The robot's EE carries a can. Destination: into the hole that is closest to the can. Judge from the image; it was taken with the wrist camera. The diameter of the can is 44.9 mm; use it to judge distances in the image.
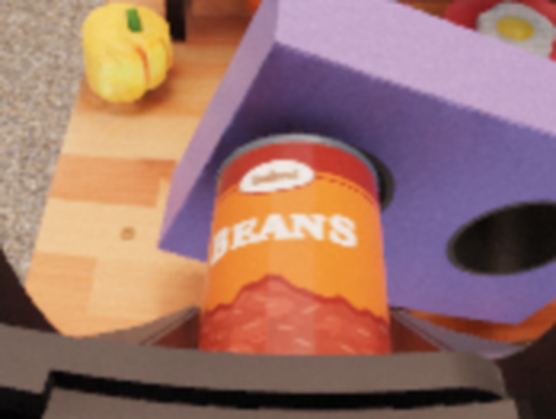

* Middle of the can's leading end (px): (297, 187)
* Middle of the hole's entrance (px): (310, 191)
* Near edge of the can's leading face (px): (299, 132)
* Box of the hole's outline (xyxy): [234, 143, 386, 231]
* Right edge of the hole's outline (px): (386, 193)
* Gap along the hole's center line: 10 mm
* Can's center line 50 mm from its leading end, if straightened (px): (286, 354)
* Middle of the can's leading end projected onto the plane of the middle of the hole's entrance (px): (298, 160)
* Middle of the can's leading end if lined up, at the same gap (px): (309, 218)

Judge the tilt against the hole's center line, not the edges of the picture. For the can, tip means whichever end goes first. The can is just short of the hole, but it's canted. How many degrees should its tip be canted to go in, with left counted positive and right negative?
-2°

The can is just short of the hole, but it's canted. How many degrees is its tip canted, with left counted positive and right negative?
+2°

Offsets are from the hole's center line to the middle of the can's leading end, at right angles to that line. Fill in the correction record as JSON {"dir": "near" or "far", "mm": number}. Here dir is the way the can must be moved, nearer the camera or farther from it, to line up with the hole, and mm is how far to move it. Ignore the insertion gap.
{"dir": "far", "mm": 15}

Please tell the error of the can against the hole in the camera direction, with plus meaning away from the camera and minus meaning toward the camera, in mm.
-15 mm

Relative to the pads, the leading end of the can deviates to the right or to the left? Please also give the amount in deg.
0 degrees

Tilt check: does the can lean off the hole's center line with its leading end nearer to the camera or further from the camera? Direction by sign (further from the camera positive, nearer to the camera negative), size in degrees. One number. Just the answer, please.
4

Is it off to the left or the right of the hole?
left

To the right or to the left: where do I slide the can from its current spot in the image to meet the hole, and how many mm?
To the right, 4 mm
